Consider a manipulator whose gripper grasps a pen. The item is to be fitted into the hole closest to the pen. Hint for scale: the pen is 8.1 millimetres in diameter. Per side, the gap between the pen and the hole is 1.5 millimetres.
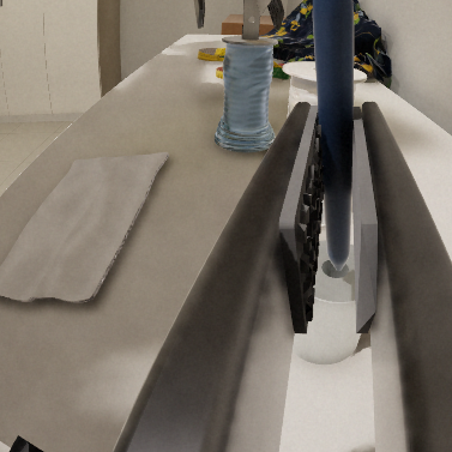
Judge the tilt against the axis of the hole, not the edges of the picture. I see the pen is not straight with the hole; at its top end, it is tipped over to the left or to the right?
It is tipped to the left.
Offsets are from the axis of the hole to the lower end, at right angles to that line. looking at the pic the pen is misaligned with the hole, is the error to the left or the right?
to the right
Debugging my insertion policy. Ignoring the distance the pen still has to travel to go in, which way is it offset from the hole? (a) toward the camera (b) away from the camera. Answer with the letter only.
a
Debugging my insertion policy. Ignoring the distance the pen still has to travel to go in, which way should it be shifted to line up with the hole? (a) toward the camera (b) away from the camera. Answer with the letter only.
b
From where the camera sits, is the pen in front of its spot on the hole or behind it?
in front
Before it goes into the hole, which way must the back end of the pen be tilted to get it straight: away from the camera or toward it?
The back end must be tilted 16° away from the camera.
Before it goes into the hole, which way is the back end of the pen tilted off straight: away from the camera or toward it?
The back end is tilted 16° toward the camera.
